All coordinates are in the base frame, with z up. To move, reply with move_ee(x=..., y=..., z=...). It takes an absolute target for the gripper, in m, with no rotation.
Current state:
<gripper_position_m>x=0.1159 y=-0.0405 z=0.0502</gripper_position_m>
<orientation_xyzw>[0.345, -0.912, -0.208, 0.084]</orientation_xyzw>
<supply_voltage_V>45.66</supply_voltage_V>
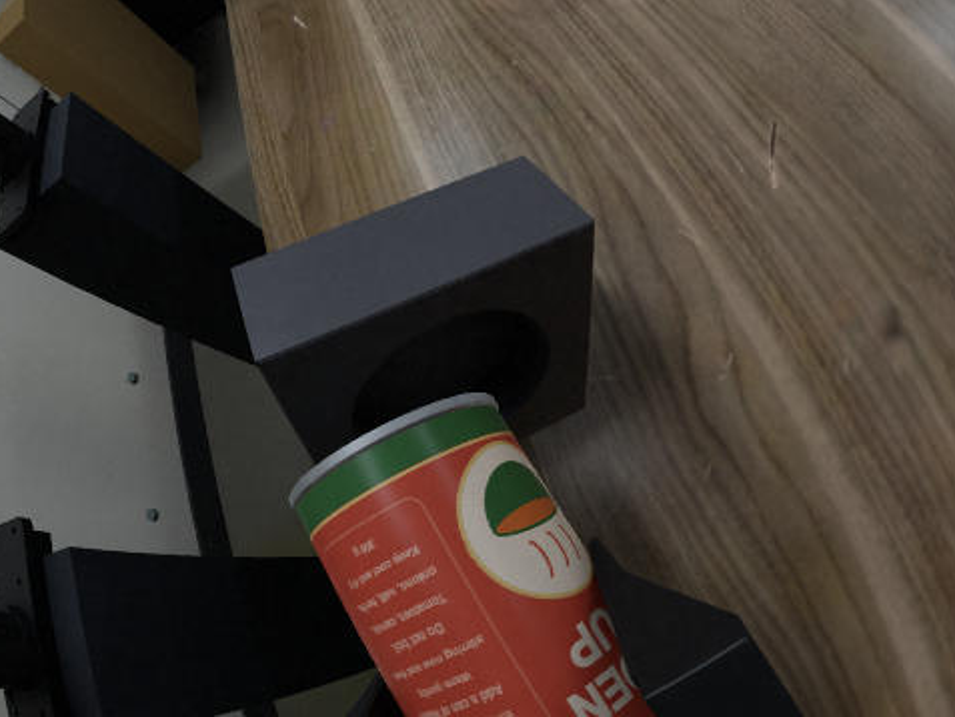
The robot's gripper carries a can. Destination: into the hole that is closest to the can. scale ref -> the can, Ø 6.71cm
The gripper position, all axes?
x=0.1159 y=-0.0405 z=0.0502
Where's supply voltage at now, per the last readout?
45.66 V
